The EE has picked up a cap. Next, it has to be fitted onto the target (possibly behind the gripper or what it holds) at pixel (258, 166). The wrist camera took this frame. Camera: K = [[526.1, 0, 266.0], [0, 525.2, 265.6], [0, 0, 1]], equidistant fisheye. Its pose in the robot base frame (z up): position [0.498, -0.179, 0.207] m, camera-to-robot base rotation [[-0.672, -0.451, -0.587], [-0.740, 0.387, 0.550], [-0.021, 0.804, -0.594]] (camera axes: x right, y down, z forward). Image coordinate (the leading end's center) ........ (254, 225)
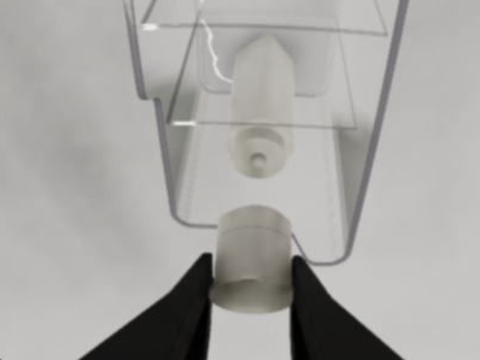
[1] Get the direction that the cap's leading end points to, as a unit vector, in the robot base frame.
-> [0.12, -0.11, -0.99]

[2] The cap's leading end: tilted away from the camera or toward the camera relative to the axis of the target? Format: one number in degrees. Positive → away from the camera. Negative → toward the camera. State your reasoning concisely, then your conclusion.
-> Leading end at (254, 225)
20 mm back along its center line: (252, 280)
If it were straight, that would be at (252, 274)
The difference has a component of 6.2 px away from the camera
At about 1.87 px/mm, that's 6.2 / 1.87 = 3.3 mm
Its back end leans asin(3.3 / 20) = 9° that way, so its leading end points toward the camera
=> -9

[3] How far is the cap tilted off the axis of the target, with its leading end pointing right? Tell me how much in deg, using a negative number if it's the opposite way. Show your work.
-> Leading end at (254, 225)
20 mm back along its center line: (252, 280)
If it were straight, that would be at (252, 274)
The difference has a component of 0.5 px right
At about 3.25 px/mm, that's 0.5 / 3.25 = 0.2 mm
Its back end leans asin(0.2 / 20) = 1° that way, so its leading end points left
=> -1

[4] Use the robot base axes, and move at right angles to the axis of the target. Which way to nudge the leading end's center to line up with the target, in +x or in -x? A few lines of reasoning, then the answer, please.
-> Move right ≈ 0.2 mm, along [-0.71, -0.71, 0.00]
Move away from the camera ≈ -8.6 mm, along [-0.71, 0.71, 0.00]
x: 0.2 × -0.71 + -8.6 × -0.71 = 6.0 mm
=> +x

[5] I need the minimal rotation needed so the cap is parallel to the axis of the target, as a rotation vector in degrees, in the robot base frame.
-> [6, 7, 0]

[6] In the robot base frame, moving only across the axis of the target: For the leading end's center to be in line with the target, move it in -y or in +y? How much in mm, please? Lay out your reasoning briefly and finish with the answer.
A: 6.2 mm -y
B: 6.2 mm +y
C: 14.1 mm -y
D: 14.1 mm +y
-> Move right ≈ 0.2 mm, along [-0.71, -0.71, 0.00]
Move away from the camera ≈ -8.6 mm, along [-0.71, 0.71, 0.00]
y: 0.2 × -0.71 + -8.6 × 0.71 = -6.2 mm
=> A

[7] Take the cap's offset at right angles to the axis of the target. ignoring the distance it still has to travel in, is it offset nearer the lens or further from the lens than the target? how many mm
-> further from the lens, 8.6 mm

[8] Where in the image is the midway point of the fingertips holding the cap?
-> (252, 268)

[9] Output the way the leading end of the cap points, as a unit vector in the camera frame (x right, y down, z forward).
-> [0.02, -0.89, 0.45]

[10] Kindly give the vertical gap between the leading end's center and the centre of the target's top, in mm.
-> 19.2 mm

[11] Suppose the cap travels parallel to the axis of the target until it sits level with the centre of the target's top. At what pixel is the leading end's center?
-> (256, 184)

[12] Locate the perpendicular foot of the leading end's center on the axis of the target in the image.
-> (256, 207)
